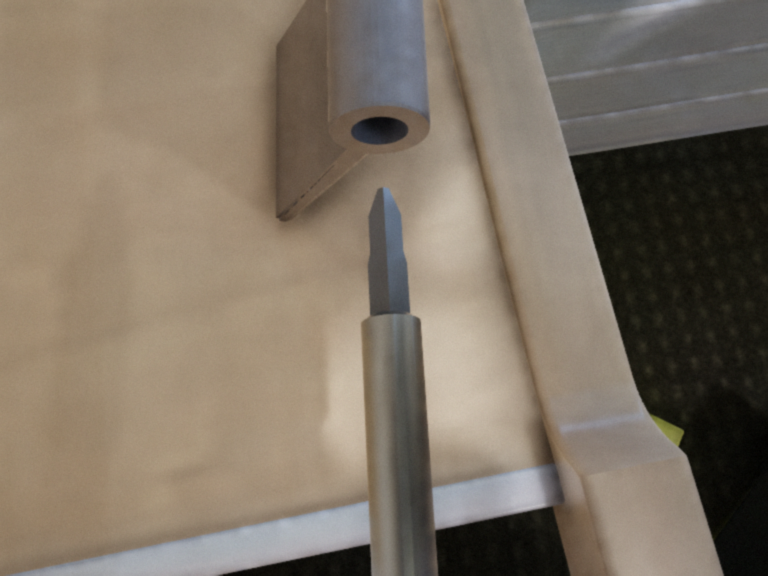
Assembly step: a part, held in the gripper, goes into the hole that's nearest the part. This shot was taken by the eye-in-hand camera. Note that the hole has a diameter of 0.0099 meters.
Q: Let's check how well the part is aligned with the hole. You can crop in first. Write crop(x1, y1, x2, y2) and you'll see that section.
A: crop(170, 0, 570, 400)
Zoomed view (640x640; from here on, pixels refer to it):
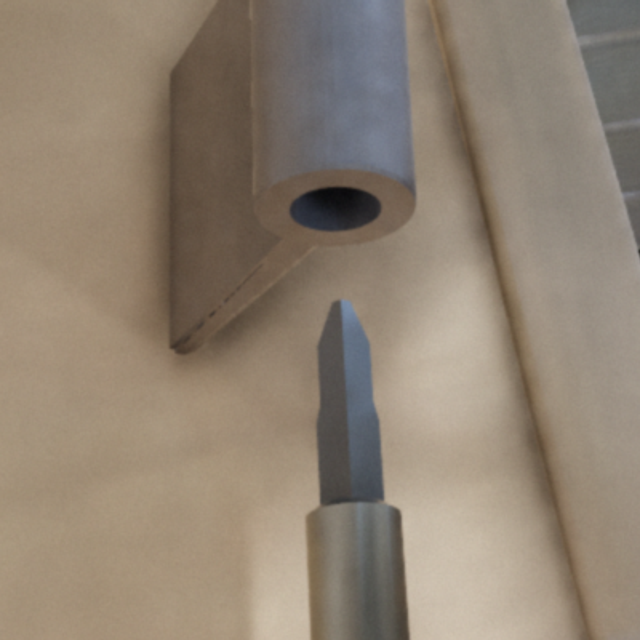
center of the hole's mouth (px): (335, 209)
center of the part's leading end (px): (341, 303)
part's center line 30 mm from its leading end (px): (357, 604)
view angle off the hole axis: 61.8°
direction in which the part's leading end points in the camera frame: [-0.05, -0.95, 0.32]
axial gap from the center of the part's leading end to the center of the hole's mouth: 14.4 mm
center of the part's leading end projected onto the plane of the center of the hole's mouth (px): (336, 172)
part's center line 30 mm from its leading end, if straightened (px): (353, 606)

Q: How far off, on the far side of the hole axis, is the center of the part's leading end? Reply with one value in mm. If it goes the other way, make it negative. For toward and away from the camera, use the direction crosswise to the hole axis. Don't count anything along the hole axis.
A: -7.8

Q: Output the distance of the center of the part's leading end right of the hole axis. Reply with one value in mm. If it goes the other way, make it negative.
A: 0.2

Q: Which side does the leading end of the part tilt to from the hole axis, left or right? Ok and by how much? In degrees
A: left, 0.8°
